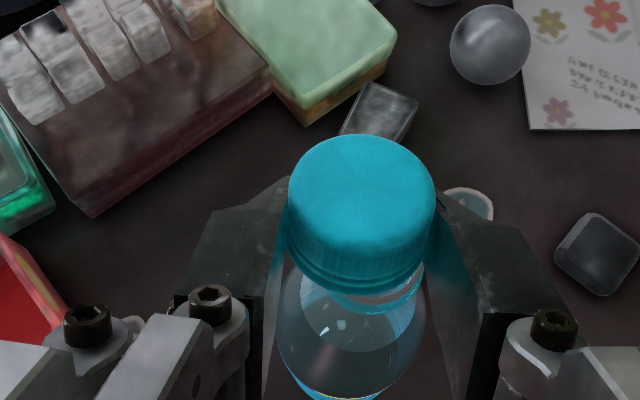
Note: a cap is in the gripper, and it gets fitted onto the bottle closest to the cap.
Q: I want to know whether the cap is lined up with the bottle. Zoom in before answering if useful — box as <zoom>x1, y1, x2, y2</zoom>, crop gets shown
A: <zoom>190, 60, 470, 340</zoom>
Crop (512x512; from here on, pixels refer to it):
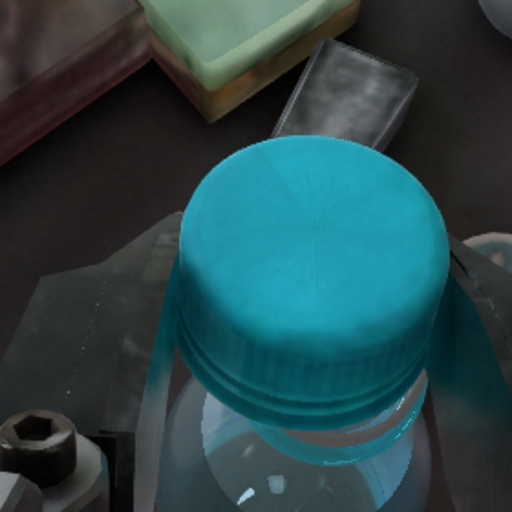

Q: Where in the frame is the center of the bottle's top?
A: (340, 337)

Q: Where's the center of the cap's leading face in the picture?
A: (302, 313)

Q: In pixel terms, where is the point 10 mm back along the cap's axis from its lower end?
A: (310, 267)

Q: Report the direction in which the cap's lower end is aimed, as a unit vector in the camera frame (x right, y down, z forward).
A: [-0.04, 0.57, 0.82]

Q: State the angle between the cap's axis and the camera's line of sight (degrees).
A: 32.0

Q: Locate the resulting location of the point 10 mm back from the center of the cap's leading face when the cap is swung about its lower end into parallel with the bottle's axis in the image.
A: (308, 286)

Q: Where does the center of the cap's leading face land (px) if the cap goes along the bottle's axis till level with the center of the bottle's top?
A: (295, 343)

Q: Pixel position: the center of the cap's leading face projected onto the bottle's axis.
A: (351, 306)

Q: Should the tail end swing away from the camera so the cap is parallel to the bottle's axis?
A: No

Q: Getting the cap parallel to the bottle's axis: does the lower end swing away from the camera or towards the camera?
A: Away

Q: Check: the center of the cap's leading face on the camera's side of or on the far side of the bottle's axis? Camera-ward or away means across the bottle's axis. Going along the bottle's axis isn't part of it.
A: Camera's side

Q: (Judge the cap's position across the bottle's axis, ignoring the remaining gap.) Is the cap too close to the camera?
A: Yes.

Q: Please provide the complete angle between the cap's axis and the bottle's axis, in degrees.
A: 13.9
